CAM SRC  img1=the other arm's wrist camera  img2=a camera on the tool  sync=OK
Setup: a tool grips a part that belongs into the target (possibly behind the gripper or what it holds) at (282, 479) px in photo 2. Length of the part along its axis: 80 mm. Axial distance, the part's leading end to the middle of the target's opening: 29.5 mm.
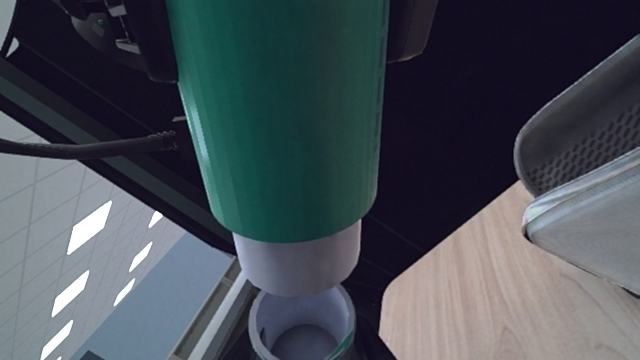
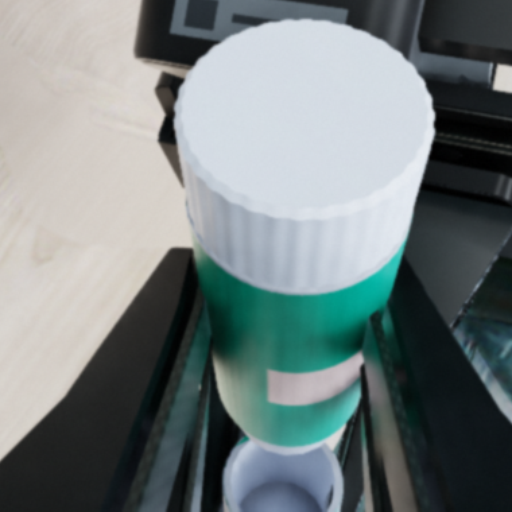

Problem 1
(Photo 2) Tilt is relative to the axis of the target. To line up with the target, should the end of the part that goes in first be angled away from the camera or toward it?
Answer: toward
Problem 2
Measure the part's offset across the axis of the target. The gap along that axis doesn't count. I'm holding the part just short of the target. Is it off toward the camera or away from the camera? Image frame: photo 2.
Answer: It's off away from the camera.
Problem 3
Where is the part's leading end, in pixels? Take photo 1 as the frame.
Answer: [299, 247]
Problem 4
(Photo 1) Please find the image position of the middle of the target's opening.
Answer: [302, 314]
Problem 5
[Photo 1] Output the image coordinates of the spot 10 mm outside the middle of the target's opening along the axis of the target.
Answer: [300, 292]
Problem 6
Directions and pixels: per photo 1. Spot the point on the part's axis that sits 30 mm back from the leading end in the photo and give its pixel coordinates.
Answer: [282, 64]
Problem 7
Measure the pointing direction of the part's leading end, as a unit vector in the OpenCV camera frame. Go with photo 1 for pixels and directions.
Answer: [0.03, 0.83, 0.55]
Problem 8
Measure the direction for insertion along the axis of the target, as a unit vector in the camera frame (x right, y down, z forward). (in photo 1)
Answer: [0.00, 0.74, 0.68]
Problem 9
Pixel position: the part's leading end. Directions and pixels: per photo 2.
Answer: [288, 397]
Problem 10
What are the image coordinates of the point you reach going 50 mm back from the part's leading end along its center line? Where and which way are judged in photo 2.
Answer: [295, 263]
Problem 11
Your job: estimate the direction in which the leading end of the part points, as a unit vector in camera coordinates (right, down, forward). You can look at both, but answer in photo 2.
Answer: [0.04, 0.56, 0.83]
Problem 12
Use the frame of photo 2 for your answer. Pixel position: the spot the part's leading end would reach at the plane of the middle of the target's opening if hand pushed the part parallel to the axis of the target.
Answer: [283, 466]
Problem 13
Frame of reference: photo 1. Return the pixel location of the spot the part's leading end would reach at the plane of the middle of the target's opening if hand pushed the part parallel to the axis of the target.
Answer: [304, 326]
